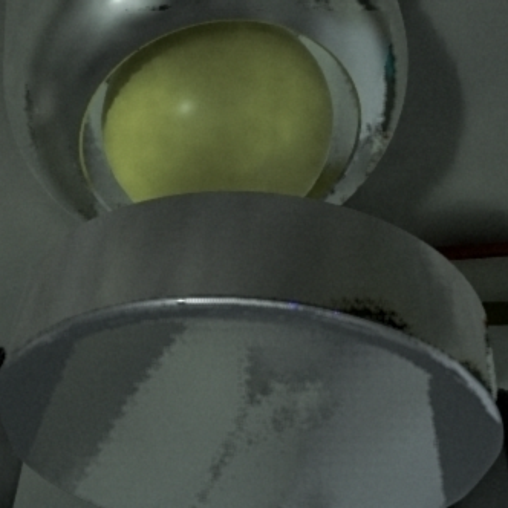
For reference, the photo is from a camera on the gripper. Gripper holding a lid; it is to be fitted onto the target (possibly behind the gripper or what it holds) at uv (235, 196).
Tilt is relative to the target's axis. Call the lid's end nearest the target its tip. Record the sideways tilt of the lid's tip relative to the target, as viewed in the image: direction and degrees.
Right, 14°
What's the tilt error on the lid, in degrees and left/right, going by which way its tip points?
14° right
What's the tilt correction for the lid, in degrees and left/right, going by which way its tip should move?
14° left
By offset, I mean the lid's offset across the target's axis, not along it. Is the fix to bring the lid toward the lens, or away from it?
Away from the lens, 2.7 mm.
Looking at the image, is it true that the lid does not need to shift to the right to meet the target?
No
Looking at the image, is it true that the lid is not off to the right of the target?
Yes
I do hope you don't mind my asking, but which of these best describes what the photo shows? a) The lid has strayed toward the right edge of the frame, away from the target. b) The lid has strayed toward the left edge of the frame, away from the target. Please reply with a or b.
b
